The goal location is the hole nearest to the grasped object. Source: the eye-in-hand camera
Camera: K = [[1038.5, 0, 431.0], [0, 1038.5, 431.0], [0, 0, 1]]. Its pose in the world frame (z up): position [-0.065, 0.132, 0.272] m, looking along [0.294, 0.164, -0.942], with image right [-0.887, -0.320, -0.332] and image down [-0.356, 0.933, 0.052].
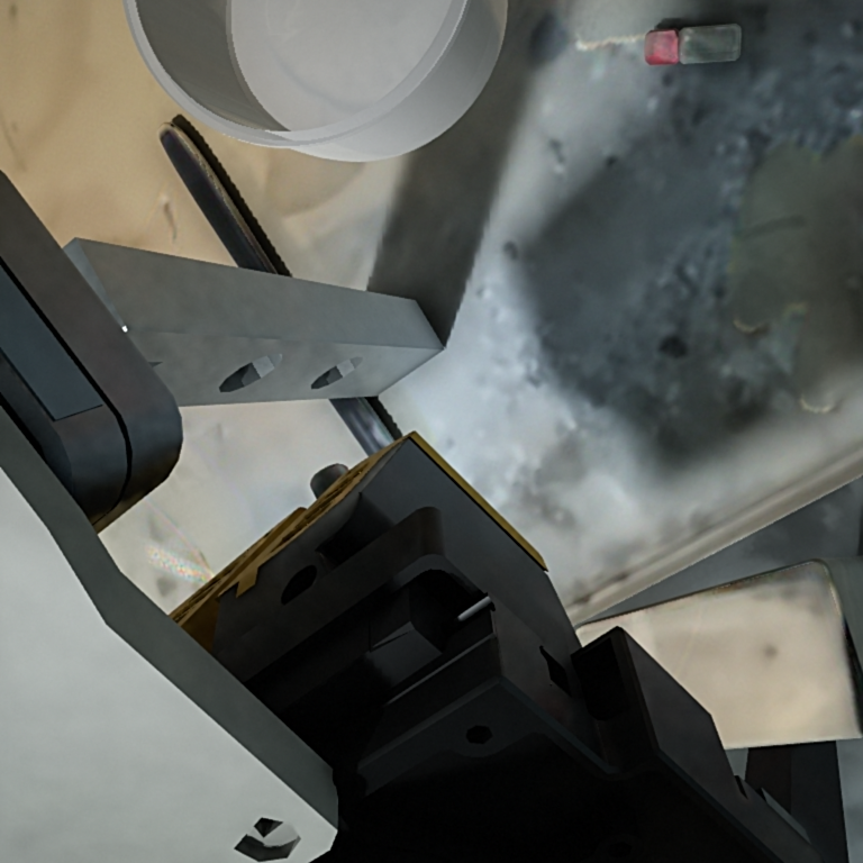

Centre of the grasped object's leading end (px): [326, 473]
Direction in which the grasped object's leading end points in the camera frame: [-0.48, -0.82, 0.33]
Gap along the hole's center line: 25.0 mm
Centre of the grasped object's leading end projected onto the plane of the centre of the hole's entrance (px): [264, 365]
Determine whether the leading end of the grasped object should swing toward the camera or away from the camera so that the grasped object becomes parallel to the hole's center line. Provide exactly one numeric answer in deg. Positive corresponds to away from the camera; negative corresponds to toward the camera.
-11
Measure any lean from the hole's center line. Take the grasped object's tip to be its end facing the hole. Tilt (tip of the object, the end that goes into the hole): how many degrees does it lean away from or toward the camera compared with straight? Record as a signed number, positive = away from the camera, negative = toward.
11°
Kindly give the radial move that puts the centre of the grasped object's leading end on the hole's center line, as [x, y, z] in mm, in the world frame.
[1.8, 2.3, 0.8]
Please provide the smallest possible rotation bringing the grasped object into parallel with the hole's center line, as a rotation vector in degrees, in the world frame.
[-7, -9, -3]
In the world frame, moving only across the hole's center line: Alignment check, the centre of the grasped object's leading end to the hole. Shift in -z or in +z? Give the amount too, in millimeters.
+z, 0.8 mm
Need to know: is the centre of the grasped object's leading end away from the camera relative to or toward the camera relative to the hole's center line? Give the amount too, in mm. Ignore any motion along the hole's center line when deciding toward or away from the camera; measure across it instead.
Toward, 0.5 mm
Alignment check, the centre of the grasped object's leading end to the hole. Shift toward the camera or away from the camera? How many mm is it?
Away, 0.5 mm
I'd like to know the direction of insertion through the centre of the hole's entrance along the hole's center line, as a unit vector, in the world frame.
[0.79, -0.61, 0.00]
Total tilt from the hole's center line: 11 deg
